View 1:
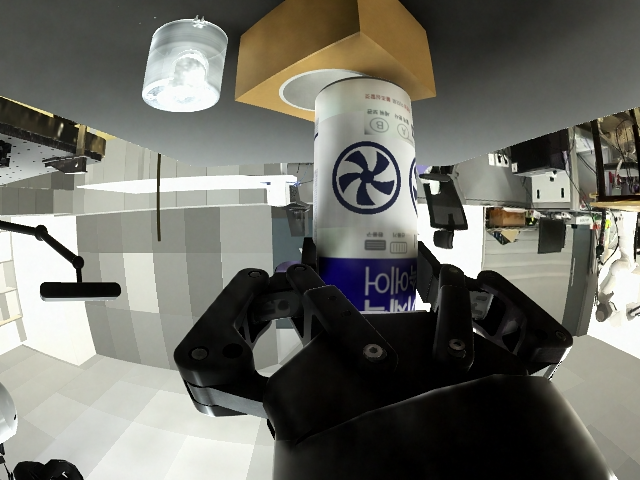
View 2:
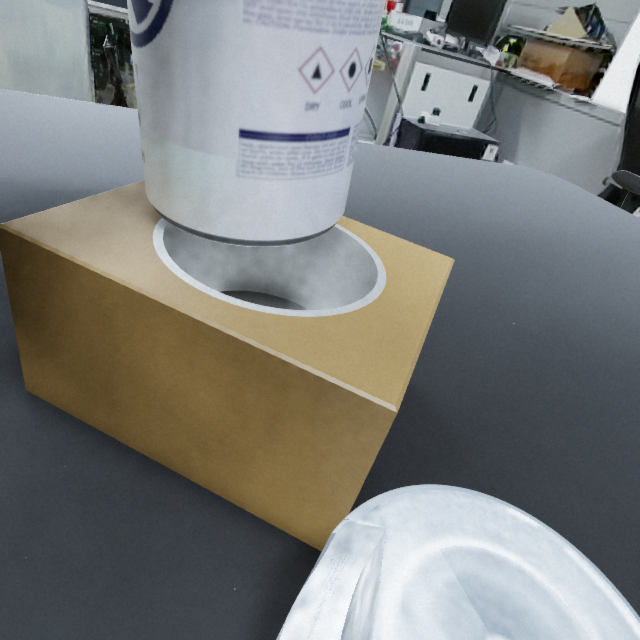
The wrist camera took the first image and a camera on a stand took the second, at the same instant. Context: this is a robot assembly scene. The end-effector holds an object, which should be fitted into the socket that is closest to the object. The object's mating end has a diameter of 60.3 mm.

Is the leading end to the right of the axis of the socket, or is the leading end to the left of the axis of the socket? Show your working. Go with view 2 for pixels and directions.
Leading end at (248, 200), socket at (275, 247)
Gap along the axis ≈ 5.9 mm
Pushed straight in, it lands at (246, 217)
Its miss has a component of 34.2 px left
Scale that way ≈ 3.29 px/mm
Offset = 34.2 / 3.29 = 10.4 mm
Answer: left
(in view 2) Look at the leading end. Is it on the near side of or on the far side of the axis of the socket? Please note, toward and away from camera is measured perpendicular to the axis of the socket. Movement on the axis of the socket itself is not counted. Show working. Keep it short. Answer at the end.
View 2: leading end at (248, 200), socket at (275, 247)
View 1: leading end at (362, 100), socket at (331, 94)
Let g be the gap along the axis, d the offset away from view 2's camera, and s the offset to the right in view 2
s ≈ -10.4 mm
In view 2 it looks 12.6 mm out along the axis: 0.89 g + 0.45 d + 0.02 s = 12.6
In view 1 it looks 19.7 mm across the axis (right is positive): 0.91 d - 0.42 s = 19.7
Solving: g = 5.9 mm, d = 16.8 mm
Answer: far side
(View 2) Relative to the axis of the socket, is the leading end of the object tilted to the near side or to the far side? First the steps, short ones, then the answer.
Leading end at (248, 200)
30 mm back along its center line: (254, 97)
If it were straight, that would be at (264, 97)
The difference has a component of 1.4 px to the near side
At about 0.72 px/mm, that's 1.4 / 0.72 = 1.9 mm
Its tail end leans asin(1.9 / 30) = 4° that way, so its leading end points to the far side
Answer: far side
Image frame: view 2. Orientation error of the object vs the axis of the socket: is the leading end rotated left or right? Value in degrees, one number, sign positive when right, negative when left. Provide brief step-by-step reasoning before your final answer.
Leading end at (248, 200)
30 mm back along its center line: (254, 97)
If it were straight, that would be at (264, 97)
The difference has a component of 10.2 px left
At about 3.73 px/mm, that's 10.2 / 3.73 = 2.7 mm
Its tail end leans asin(2.7 / 30) = 5° that way, so its leading end points right
Answer: 5
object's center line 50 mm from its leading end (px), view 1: (364, 174)
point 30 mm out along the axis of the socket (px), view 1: (332, 136)
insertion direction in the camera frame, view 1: [-0.01, -1.00, -0.09]
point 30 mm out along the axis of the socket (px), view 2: (296, 144)
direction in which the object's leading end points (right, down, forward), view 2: [-0.15, 0.77, 0.62]
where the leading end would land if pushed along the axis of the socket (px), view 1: (362, 92)
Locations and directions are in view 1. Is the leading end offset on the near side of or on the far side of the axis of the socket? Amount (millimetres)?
near side, 1.3 mm
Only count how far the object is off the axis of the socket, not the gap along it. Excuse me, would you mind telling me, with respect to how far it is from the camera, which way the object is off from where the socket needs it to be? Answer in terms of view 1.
Too near the camera
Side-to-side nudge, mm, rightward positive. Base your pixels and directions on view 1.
-19.8 mm
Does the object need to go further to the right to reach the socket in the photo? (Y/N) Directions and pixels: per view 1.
N
